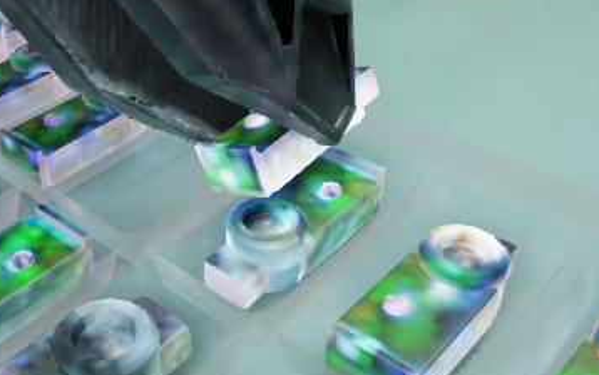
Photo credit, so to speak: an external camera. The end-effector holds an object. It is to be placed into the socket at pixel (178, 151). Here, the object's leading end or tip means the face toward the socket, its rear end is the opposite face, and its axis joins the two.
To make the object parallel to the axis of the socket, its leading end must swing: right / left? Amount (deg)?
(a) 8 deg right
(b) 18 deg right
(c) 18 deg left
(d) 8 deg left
c

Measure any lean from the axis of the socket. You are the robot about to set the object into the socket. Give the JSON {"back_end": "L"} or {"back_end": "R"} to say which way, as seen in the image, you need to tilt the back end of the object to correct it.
{"back_end": "R"}

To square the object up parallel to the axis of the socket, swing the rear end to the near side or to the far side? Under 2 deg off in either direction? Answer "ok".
Near side

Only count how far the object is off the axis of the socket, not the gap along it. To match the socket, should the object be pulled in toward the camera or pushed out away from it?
Pushed out

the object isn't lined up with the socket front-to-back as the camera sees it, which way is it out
forward, toward the camera

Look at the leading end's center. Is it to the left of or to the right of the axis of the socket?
Right

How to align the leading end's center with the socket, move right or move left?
Left

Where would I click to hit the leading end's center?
(305, 141)

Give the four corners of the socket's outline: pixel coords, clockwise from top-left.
(42, 181), (213, 86), (303, 123), (132, 238)

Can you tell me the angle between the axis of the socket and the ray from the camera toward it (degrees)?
56

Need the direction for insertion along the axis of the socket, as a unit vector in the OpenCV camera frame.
[0.05, 0.82, 0.56]

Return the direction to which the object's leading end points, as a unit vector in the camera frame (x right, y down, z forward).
[0.35, 0.87, 0.36]

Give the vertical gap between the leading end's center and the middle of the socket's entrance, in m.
0.0047

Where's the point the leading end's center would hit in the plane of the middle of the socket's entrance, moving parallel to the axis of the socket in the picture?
(304, 165)

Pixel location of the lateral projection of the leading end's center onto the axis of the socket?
(177, 128)
